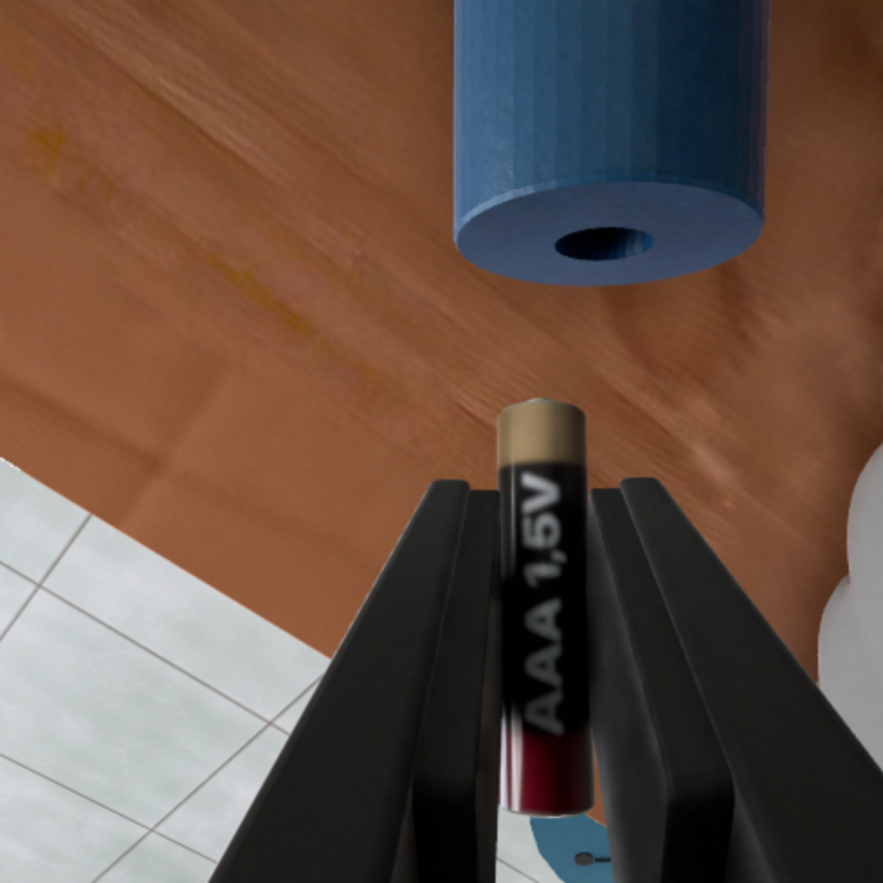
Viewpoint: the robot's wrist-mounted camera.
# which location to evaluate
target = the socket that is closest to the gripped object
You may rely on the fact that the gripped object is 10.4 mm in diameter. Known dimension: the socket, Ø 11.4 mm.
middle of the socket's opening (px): (603, 245)
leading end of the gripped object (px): (541, 403)
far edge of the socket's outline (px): (601, 260)
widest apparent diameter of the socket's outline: 100 px
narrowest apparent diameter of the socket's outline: 33 px
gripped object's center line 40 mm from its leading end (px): (545, 761)
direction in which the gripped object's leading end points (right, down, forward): [0.00, -0.99, 0.17]
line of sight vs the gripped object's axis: 71.0°
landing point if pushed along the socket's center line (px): (542, 244)
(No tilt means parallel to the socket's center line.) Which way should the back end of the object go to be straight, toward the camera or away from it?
Away from the camera, by 13.0°.
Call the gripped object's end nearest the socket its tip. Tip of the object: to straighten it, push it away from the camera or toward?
Toward
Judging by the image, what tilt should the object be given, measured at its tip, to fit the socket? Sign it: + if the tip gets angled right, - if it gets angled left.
1.8°
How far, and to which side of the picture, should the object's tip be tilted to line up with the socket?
1.8° to the right
